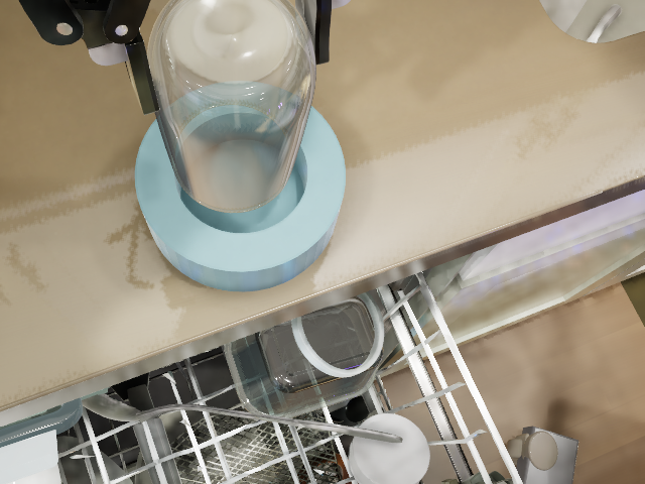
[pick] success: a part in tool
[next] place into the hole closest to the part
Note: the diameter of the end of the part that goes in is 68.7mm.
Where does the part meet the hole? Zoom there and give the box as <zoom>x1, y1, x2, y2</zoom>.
<zoom>50, 0, 410, 360</zoom>
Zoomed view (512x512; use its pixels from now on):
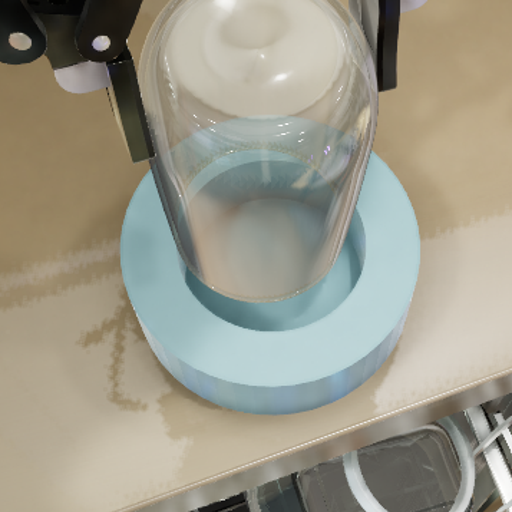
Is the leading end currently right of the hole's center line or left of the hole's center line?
Left
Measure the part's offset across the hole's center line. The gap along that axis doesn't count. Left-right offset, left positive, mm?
4.0 mm
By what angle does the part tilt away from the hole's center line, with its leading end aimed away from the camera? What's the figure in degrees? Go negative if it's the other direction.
2
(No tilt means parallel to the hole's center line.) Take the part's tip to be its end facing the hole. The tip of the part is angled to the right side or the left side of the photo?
It is angled to the left side.
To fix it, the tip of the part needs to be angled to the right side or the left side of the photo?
It needs to be angled to the right side.
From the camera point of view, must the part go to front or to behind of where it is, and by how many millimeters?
To front, 7.1 mm
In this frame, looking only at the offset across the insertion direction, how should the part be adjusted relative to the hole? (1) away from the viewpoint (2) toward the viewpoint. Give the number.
2
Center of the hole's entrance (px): (272, 243)
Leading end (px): (260, 222)
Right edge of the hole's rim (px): (365, 237)
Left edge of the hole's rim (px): (176, 248)
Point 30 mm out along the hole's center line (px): (269, 207)
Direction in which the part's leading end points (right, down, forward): [-0.12, 0.30, 0.95]
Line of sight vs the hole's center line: 25 degrees
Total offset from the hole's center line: 8.2 mm
